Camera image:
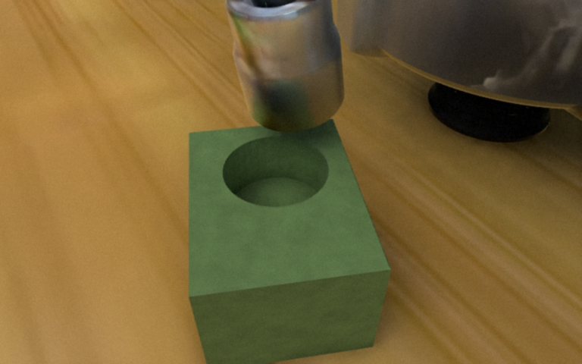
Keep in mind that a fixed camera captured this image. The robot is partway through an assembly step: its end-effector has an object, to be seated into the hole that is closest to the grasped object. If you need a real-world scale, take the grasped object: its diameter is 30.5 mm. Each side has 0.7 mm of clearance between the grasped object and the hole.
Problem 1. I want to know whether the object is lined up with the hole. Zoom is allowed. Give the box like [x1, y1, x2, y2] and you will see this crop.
[170, 0, 480, 310]
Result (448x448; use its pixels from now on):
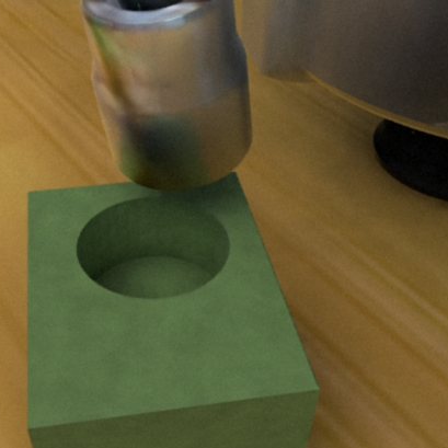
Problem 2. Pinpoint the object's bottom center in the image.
[182, 143]
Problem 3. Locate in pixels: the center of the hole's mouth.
[153, 243]
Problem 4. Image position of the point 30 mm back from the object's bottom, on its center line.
[159, 15]
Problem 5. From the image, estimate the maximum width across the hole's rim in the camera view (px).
153 px
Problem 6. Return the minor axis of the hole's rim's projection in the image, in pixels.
101 px
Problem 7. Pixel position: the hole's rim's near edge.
[152, 298]
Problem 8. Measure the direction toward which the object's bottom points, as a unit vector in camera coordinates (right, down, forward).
[0.15, 0.65, 0.74]
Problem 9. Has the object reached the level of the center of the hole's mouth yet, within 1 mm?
no
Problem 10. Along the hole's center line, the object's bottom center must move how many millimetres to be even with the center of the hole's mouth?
12 mm
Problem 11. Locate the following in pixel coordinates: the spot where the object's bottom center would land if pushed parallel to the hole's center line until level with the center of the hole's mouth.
[181, 188]
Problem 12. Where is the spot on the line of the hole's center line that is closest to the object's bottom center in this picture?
[151, 197]
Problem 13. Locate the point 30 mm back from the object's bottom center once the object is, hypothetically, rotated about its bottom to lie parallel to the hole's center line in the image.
[182, 6]
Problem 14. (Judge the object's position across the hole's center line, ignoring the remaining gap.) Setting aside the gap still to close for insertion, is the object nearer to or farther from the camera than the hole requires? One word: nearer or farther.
farther
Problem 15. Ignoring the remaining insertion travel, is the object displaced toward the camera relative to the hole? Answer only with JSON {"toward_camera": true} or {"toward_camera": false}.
{"toward_camera": false}
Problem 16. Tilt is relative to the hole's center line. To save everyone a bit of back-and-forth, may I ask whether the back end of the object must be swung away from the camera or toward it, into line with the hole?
Away
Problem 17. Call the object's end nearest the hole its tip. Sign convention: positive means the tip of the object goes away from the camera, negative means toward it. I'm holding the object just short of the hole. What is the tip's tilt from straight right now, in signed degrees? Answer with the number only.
6
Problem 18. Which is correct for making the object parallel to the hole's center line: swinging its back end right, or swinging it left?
right
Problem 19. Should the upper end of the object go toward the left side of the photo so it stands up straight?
No
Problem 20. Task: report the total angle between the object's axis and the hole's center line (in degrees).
10°
